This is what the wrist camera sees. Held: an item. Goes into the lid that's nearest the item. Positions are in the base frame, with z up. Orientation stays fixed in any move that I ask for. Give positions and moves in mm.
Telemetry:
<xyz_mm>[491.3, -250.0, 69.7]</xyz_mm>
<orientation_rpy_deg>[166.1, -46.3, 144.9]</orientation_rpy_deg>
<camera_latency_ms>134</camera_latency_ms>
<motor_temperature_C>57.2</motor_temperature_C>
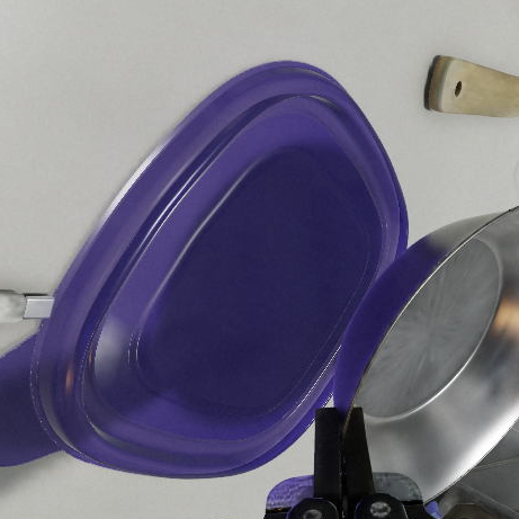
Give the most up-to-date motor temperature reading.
57.2 C
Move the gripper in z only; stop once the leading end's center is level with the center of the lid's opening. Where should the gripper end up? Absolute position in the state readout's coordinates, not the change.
[491.3, -250.0, 15.2]
